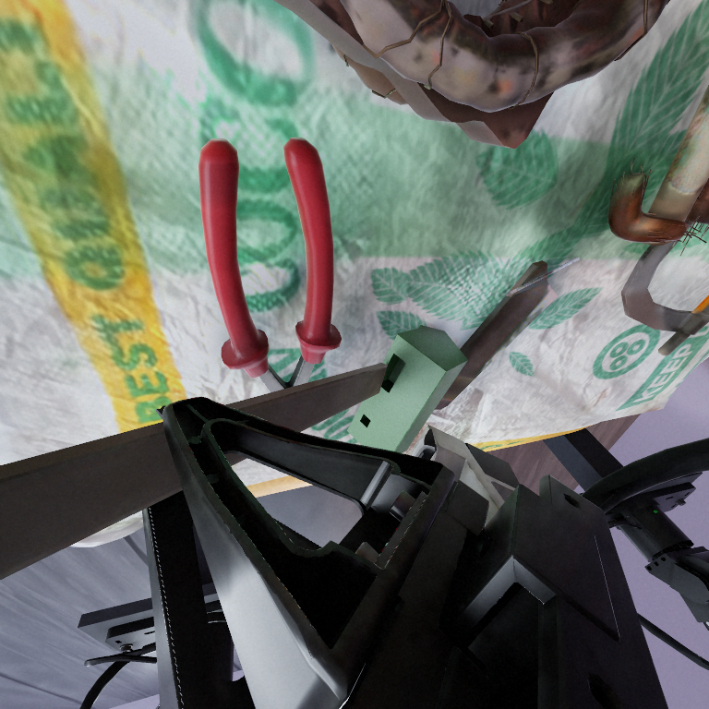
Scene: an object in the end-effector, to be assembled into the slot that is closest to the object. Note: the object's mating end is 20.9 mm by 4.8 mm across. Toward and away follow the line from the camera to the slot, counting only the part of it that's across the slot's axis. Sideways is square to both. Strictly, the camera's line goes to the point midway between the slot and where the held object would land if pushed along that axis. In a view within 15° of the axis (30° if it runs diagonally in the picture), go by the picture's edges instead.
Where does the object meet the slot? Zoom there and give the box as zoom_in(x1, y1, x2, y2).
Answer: zoom_in(280, 290, 440, 450)
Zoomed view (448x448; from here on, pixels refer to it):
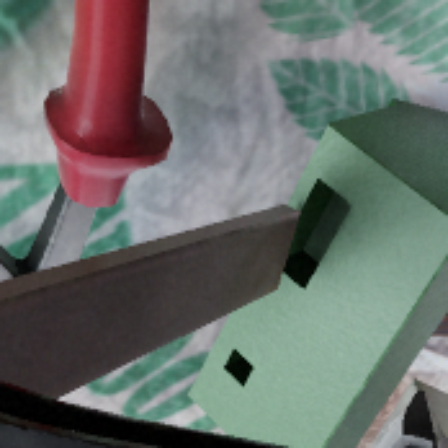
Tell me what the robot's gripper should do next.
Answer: Tilt the object's back end 11.4 degrees to the far side, pivoting on its leading end. Roll it 14.8 degrees clockwise, as seen from its back end. Shift the object 5.7 mm to the near side. Then slide it straight in.
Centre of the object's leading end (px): (281, 247)
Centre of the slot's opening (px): (311, 235)
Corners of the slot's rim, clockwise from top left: (318, 177), (352, 205), (304, 290), (272, 263)
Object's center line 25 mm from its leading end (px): (232, 267)
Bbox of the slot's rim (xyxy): [272, 177, 352, 290]
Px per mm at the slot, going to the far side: 3.4
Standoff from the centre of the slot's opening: 5.2 mm
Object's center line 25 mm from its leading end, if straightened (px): (216, 275)
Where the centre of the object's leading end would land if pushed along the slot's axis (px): (293, 242)
